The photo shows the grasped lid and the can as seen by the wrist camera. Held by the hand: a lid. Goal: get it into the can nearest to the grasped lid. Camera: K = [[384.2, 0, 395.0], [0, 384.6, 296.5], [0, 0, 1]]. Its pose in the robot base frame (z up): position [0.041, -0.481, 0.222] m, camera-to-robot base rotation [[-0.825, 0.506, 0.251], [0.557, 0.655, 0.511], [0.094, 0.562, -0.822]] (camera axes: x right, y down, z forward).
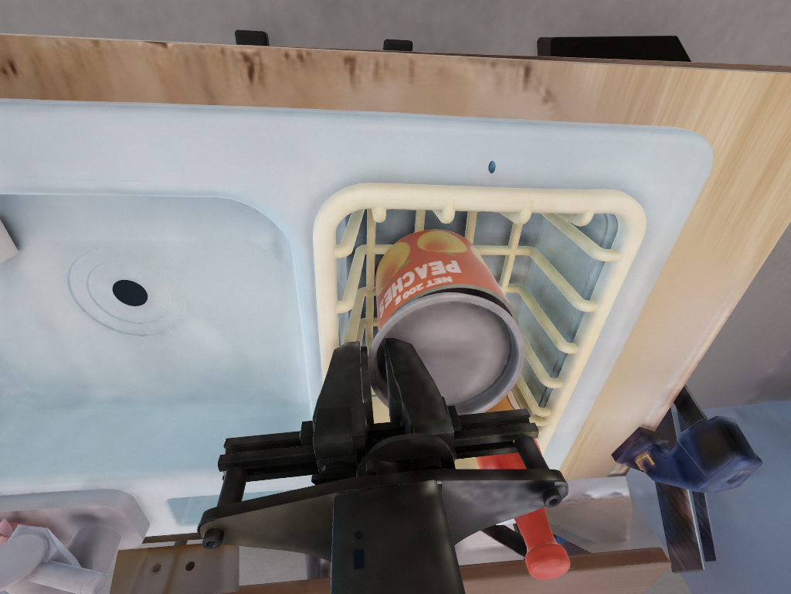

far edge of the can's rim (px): (462, 386)
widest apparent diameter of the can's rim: 134 px
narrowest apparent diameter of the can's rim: 99 px
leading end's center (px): (443, 353)

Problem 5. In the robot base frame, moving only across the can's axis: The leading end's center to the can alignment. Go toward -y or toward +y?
+y
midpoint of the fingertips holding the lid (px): (376, 360)
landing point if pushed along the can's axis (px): (439, 341)

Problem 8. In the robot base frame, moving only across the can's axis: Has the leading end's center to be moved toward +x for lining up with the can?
no

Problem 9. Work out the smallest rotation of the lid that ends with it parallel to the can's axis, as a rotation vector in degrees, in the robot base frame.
[-6, 3, 0]

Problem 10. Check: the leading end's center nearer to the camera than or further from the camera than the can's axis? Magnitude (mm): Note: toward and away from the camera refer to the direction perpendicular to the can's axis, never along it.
nearer, 3 mm

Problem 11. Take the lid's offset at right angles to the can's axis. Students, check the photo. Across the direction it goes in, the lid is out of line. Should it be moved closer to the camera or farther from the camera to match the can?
Farther

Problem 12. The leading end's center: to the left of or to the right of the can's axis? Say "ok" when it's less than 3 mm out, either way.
left

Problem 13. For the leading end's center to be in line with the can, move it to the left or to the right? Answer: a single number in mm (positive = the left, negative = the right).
-4

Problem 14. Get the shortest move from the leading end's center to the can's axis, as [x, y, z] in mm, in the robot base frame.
[-2.9, 3.8, 0.0]

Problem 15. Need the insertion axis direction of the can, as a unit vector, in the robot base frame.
[0.00, 0.00, -1.00]
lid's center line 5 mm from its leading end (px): (445, 360)
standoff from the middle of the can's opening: 8 mm

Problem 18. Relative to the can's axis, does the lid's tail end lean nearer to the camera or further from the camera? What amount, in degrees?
nearer, 6.5°
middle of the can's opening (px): (449, 343)
